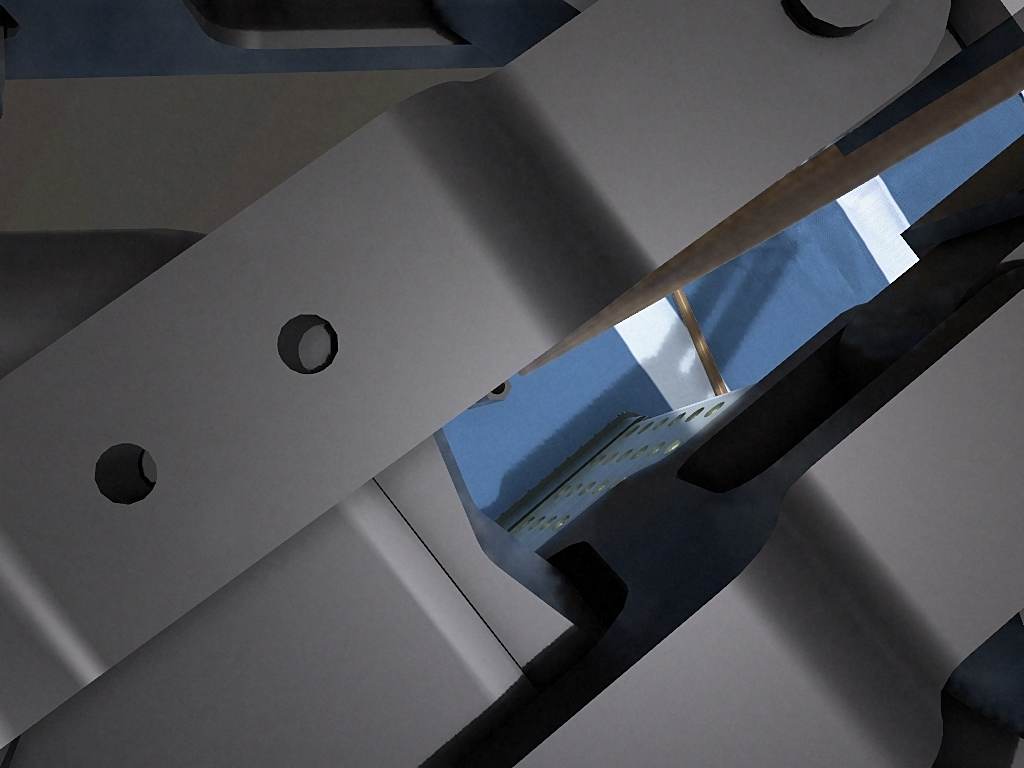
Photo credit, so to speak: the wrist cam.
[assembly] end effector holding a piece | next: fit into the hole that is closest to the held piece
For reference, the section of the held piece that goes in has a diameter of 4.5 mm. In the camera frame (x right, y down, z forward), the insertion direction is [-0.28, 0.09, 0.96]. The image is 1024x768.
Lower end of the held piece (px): (521, 371)
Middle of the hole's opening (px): (496, 386)
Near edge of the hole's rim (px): (488, 388)
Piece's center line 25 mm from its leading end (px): (540, 359)
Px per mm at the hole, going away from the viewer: 2.6
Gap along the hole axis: 34.3 mm
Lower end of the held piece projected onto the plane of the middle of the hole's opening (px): (494, 381)
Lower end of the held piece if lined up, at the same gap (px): (524, 376)
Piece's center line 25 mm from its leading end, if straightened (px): (545, 363)
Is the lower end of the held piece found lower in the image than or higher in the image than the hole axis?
Higher
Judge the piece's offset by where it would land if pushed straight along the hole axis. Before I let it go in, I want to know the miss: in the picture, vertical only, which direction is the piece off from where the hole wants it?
Up
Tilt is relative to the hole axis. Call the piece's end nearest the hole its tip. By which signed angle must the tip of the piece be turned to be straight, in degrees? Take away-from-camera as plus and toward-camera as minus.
-2.4°
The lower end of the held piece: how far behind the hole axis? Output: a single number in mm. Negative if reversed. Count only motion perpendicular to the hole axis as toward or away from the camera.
-0.4
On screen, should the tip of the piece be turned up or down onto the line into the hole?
up
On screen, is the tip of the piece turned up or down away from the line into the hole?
down
